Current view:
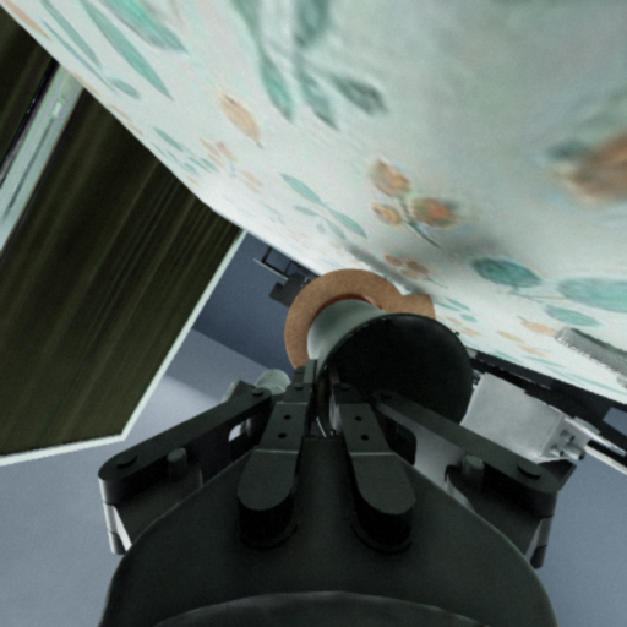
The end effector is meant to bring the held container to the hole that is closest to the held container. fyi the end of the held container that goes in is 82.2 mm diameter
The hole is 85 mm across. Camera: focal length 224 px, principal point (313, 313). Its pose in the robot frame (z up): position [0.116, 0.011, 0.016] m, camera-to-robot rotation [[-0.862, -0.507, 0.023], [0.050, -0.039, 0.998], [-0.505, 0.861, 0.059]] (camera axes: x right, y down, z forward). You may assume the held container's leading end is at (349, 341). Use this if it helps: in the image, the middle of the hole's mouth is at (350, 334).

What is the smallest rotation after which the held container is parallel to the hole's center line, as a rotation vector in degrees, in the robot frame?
[2, 0, 5]

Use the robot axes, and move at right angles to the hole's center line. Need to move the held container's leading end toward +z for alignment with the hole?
no

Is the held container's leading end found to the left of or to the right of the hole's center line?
left

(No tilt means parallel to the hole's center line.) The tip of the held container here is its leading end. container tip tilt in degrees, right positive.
-2.8

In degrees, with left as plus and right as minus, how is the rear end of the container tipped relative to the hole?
-2.8°

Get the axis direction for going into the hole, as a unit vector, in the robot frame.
[0.13, 0.99, 0.00]

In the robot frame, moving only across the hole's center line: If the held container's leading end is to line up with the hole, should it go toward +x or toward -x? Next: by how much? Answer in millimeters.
1.3 mm -x

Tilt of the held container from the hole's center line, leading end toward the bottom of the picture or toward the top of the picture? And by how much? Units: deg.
4.2 degrees up

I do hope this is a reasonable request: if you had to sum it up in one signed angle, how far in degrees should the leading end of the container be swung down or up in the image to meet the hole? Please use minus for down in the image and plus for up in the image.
-4.2°
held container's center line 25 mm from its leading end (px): (357, 350)
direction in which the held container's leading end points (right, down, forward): [-0.11, -0.18, 0.98]
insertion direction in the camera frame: [-0.06, -0.10, 0.99]

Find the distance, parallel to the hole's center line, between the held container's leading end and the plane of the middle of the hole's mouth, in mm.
Unclear from this far: about 9 to 34 mm. A closer look would help.
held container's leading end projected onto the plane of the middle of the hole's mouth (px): (346, 338)
